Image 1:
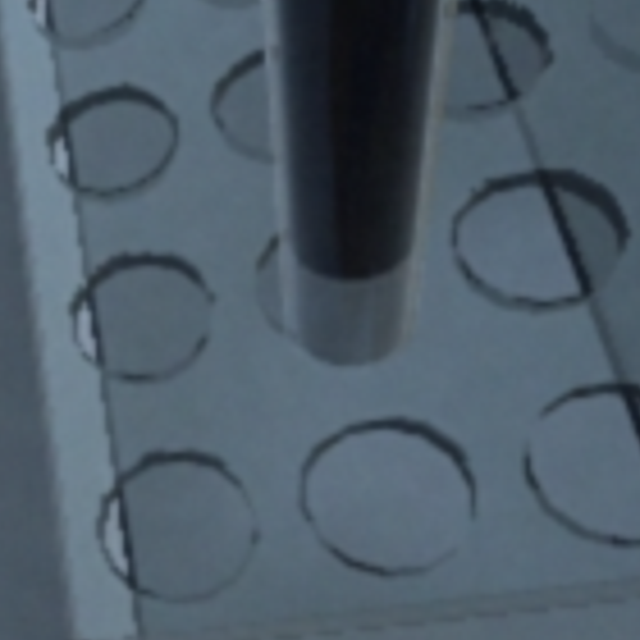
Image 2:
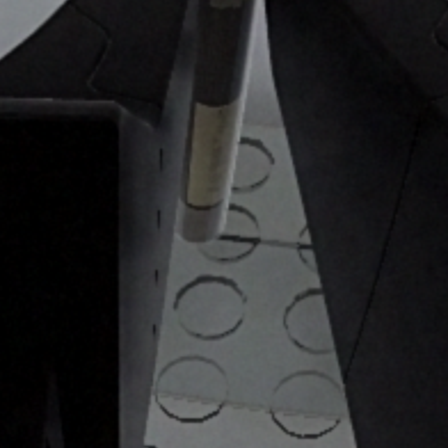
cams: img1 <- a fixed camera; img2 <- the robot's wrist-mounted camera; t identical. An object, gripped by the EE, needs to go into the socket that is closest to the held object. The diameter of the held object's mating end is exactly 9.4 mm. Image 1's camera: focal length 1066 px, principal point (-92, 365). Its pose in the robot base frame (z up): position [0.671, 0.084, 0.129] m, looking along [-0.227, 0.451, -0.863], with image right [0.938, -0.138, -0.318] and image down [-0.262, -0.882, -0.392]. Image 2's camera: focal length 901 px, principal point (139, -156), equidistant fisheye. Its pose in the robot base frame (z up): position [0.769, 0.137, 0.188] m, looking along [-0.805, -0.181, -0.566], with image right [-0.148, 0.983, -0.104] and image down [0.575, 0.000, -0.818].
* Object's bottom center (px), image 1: (348, 321)
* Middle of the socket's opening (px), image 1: (330, 276)
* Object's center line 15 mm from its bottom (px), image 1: (351, 203)
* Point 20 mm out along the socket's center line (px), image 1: (337, 135)
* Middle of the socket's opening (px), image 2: (226, 231)
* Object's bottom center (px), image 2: (197, 223)
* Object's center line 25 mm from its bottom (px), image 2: (207, 146)
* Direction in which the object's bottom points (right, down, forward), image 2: [-0.01, 0.81, 0.59]
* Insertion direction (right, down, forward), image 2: [0.10, 0.82, 0.57]
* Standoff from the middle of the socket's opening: 1.9 mm
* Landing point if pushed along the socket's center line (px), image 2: (198, 228)
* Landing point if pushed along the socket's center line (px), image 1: (347, 331)

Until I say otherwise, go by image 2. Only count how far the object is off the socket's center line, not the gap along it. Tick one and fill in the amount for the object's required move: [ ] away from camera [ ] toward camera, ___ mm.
Toward camera, 1.1 mm

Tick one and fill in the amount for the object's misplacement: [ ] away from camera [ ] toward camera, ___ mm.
Away from camera, 1.1 mm

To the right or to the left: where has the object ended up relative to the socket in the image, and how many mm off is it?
To the left, 5.0 mm

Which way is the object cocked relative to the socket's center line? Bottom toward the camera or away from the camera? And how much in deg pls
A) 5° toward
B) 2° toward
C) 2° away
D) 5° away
C

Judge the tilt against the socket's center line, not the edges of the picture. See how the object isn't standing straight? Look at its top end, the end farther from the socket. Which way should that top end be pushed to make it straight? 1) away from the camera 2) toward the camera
1

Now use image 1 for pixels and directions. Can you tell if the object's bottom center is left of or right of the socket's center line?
Right

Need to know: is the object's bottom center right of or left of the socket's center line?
Right
